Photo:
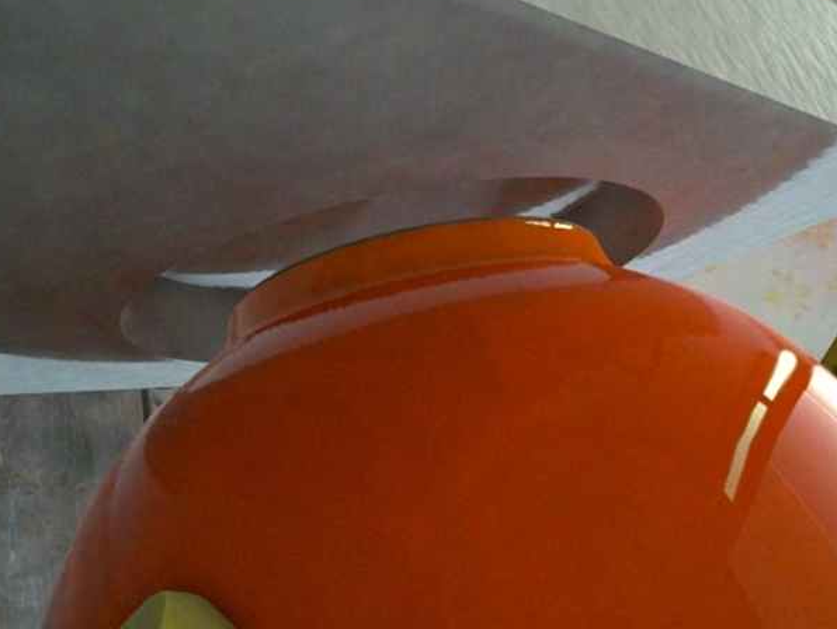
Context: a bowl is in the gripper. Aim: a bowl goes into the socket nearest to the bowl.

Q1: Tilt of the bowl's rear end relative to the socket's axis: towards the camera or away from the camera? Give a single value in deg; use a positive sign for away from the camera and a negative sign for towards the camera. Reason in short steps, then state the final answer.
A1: If it were straight, the bowl would be seen about 75° from end-on
It's seen about 74° from end-on
Its rear end leans 75 - 74 = 1° towards the camera, so its leading end points away from the camera
Answer: -1

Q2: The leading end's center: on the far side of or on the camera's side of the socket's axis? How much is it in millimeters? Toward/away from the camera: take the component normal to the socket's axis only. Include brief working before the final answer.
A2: Leading end at (414, 287), socket at (397, 291)
Gap along the axis ≈ 3.0 mm
Pushed straight in, it lands at (410, 267)
Its miss has a component of 20.5 px towards the camera
Scale that way ≈ 1.78 px/mm
Offset = 20.5 / 1.78 = 11.5 mm
Answer: Camera's side, 11.5 mm

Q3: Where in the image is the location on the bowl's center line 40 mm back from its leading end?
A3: (477, 576)

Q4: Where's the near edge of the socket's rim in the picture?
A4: (373, 196)

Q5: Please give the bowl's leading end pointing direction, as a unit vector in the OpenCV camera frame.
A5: [-0.20, -0.92, 0.35]

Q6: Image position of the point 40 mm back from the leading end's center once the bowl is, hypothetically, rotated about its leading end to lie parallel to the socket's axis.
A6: (476, 576)

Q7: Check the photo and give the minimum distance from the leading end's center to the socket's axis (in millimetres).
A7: 11.8 mm
